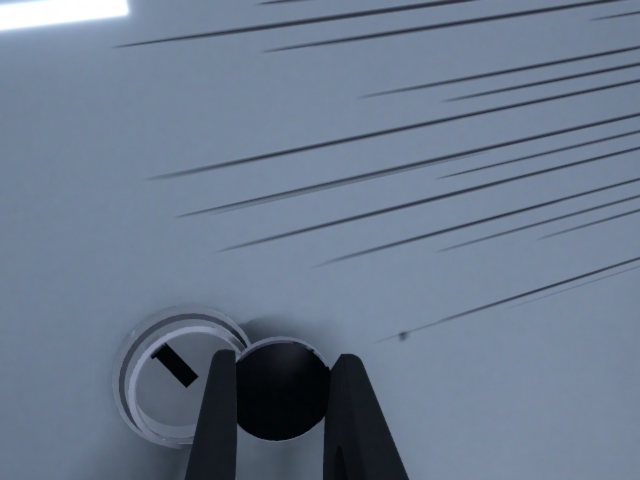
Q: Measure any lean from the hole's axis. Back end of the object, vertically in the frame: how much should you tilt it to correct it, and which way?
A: 3°, up
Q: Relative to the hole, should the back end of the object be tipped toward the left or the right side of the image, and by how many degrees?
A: Toward the right side, 12 degrees
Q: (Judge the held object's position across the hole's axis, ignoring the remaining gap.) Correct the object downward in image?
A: Yes
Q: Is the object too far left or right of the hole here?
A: right
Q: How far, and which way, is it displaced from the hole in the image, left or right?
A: 13.0 mm right
